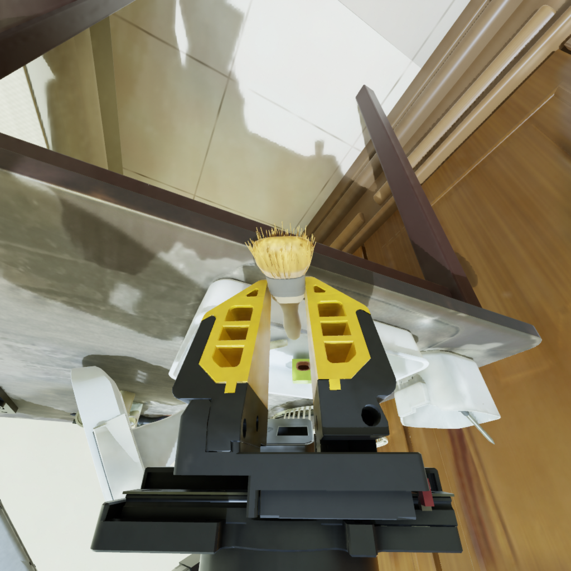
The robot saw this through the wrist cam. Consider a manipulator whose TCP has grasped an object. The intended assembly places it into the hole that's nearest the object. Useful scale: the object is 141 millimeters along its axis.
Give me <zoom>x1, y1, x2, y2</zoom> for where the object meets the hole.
<zoom>240, 300, 340, 400</zoom>
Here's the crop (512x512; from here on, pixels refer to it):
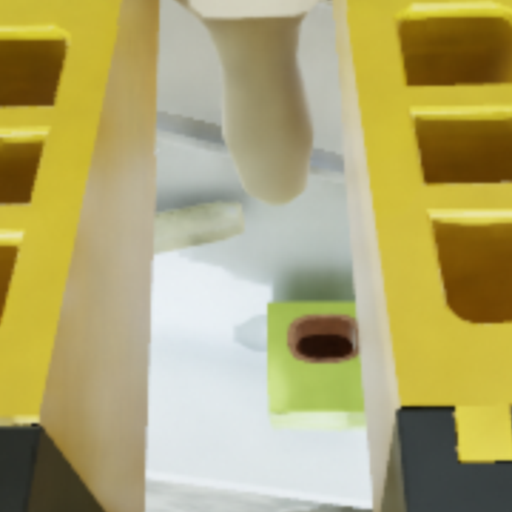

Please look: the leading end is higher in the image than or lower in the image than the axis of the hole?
Higher

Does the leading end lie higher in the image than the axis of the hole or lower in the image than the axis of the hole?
Higher

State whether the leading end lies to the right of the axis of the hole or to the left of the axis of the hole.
Left

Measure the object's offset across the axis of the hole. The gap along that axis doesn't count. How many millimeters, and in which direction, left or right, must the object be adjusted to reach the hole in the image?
8.4 mm, right

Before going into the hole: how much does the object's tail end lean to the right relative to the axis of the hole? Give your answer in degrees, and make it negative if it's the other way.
-1
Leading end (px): [276, 192]
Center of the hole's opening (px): [325, 338]
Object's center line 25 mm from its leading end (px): [270, 146]
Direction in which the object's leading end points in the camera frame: [0.06, 0.43, 0.90]

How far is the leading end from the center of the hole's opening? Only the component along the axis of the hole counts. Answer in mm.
Can't tell exactly when looking along the axis: probably 97 to 134 mm. A look from the side would help.
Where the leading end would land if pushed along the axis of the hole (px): [289, 327]
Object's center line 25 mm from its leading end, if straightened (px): [272, 148]
